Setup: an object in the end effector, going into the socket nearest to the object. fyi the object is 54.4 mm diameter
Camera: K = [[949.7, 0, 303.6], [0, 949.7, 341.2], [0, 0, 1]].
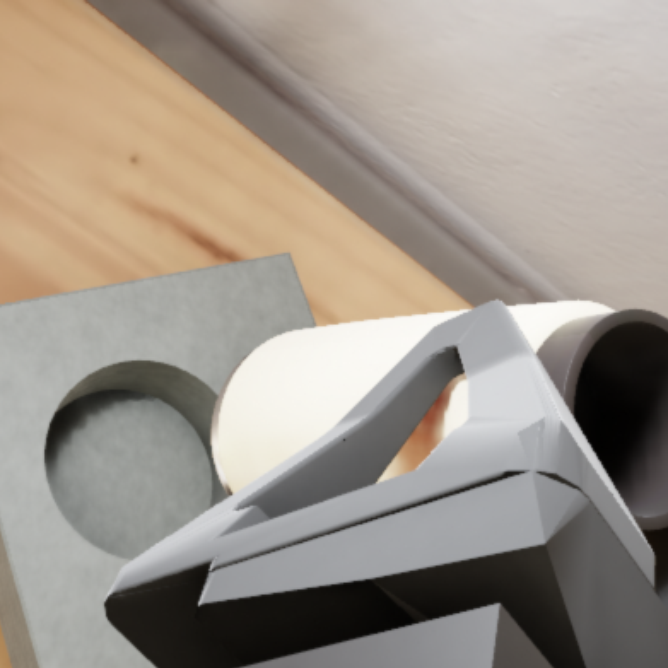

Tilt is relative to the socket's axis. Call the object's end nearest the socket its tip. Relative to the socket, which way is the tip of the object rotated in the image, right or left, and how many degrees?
Left, 5 degrees
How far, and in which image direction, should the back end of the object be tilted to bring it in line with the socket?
5° to the left
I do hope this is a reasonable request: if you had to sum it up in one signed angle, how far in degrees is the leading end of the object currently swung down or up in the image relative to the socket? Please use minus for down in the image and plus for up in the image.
+13°
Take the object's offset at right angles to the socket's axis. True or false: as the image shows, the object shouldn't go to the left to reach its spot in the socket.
False
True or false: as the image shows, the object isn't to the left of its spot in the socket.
True
